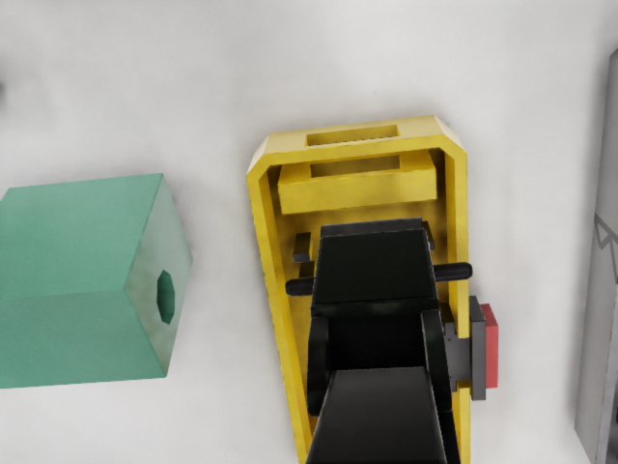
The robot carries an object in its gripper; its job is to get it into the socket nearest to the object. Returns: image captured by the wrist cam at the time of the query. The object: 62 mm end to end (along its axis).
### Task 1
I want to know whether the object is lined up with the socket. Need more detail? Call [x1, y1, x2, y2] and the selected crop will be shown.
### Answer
[140, 190, 370, 420]
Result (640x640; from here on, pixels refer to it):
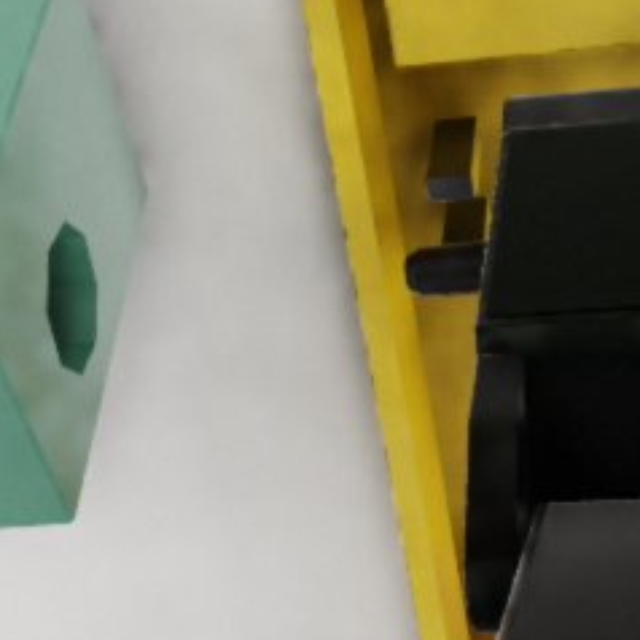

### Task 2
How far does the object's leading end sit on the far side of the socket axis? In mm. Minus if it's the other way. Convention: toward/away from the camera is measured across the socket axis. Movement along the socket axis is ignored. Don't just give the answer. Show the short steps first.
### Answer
Leading end at (406, 273), socket at (73, 298)
Gap along the axis ≈ 40.9 mm
Pushed straight in, it lands at (79, 300)
Its miss has a component of 6.4 px to the far side
Scale that way ≈ 2.72 px/mm
Offset = 6.4 / 2.72 = 2.4 mm
Answer: 2.4

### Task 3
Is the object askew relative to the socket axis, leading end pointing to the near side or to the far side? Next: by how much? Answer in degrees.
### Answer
0°

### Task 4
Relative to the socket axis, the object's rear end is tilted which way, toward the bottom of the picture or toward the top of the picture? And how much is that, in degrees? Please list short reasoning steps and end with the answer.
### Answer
Leading end at (406, 273)
10 mm back along its center line: (488, 265)
If it were straight, that would be at (488, 267)
The difference has a component of 1.5 px toward the top of the picture
At about 8.33 px/mm, that's 1.5 / 8.33 = 0.2 mm
Its rear end leans asin(0.2 / 10) = 1° that way, so its leading end points toward the bottom of the picture
Answer: up, 1°

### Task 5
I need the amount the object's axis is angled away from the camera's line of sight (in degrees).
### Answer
82°

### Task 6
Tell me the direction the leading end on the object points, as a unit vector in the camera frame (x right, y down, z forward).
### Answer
[-0.99, 0.11, 0.09]

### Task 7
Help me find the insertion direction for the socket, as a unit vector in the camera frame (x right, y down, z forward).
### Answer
[-0.99, 0.09, 0.09]

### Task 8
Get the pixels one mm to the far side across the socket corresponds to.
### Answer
2.8

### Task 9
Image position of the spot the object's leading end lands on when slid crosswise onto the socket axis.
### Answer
(403, 271)

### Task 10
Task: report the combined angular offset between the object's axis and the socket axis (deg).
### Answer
1°
